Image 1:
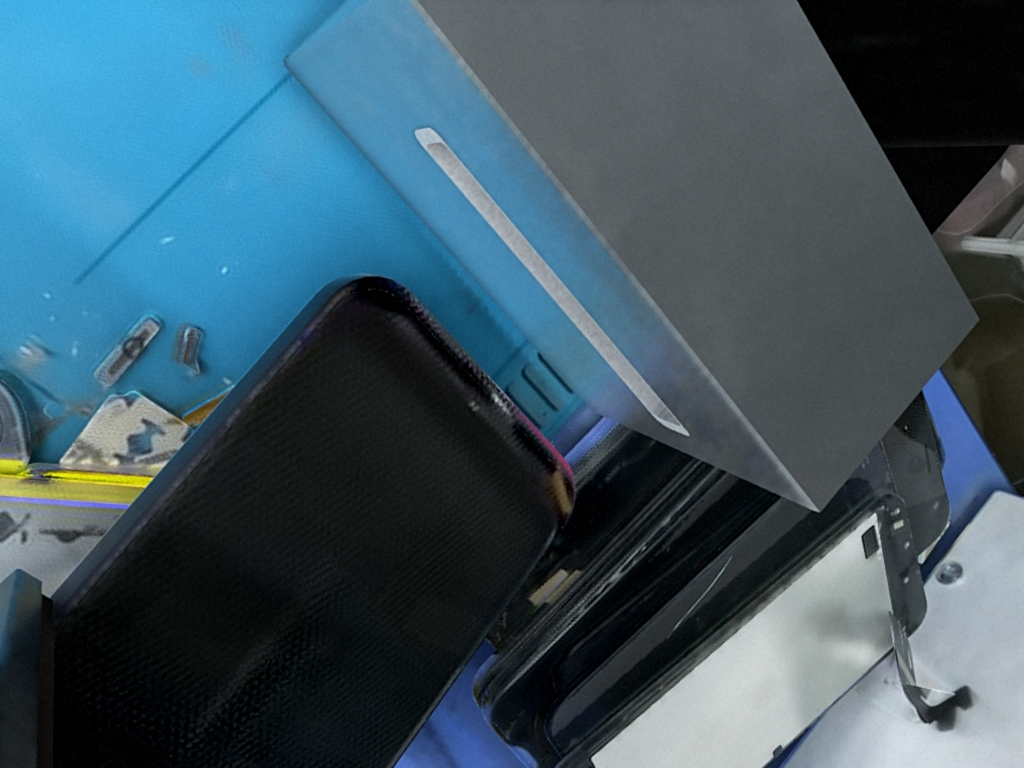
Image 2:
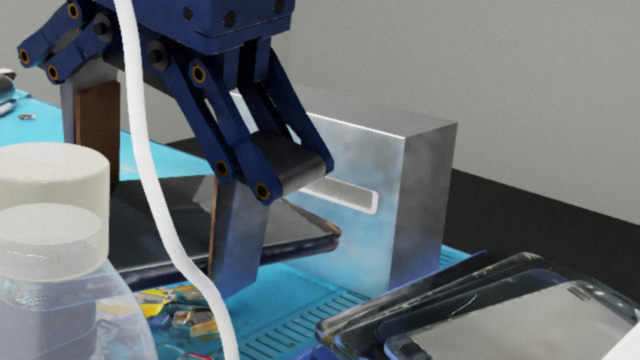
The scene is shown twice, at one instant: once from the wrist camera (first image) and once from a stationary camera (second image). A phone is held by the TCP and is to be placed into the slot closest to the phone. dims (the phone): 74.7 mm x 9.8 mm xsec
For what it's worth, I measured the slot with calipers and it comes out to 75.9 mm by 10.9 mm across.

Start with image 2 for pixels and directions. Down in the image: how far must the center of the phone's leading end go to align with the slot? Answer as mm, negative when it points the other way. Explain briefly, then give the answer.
Leading end at (288, 209), slot at (309, 182)
Gap along the axis ≈ 20.7 mm
Pushed straight in, it lands at (315, 200)
Its miss has a component of 18.6 px down in the image
Scale that way ≈ 2.0 px/mm
Offset = 18.6 / 2.0 = 9.3 mm
Answer: -9.3
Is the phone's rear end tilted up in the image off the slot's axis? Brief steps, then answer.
Leading end at (288, 209)
50 mm back along its center line: (220, 218)
If it were straight, that would be at (216, 234)
The difference has a component of 14.2 px up in the image
At about 2.28 px/mm, that's 14.2 / 2.28 = 6.2 mm
Its rear end leans asin(6.2 / 50) = 7° that way, so its leading end points down in the image
Answer: yes
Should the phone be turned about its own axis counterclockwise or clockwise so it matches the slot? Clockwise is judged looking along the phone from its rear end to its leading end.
counterclockwise
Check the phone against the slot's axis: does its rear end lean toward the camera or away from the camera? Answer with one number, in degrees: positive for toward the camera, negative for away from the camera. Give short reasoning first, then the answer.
If it were straight, the phone would be seen about 42° from end-on
It's seen about 37° from end-on
Its rear end leans 42 - 37 = 5° toward the camera, so its leading end points away from the camera
Answer: +5
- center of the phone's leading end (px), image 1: (486, 379)
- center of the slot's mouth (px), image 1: (561, 295)
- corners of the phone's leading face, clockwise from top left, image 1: (376, 269), (400, 273), (580, 474), (553, 464)
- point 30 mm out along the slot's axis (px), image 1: (455, 409)
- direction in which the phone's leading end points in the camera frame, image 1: [0.59, -0.76, 0.28]
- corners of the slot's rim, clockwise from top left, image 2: (253, 155), (373, 191), (370, 213), (252, 174)
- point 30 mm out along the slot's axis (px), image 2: (270, 195)
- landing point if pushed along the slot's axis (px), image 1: (554, 305)
